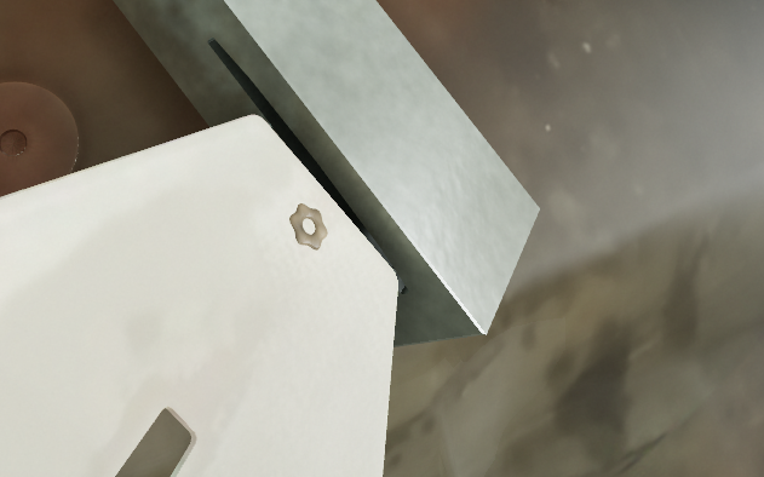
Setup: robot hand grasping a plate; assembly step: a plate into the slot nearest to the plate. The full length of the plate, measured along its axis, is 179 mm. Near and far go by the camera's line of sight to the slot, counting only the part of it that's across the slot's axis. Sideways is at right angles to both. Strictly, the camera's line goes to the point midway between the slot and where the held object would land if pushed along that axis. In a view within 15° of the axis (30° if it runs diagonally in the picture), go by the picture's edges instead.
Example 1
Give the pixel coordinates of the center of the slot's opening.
(309, 163)

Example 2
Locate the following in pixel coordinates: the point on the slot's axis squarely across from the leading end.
(295, 177)

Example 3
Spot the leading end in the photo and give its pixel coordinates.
(325, 189)

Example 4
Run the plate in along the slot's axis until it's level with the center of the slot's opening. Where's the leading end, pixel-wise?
(338, 175)

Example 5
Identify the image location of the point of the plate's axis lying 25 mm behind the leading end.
(259, 293)

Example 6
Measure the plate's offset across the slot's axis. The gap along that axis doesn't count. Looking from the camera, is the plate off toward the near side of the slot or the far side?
Near side

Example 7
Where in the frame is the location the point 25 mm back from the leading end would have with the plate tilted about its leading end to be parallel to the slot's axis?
(242, 280)

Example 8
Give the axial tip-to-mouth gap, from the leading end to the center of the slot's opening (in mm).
4.9

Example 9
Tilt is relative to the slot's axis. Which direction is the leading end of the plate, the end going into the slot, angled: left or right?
left

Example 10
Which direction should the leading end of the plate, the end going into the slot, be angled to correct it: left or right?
right
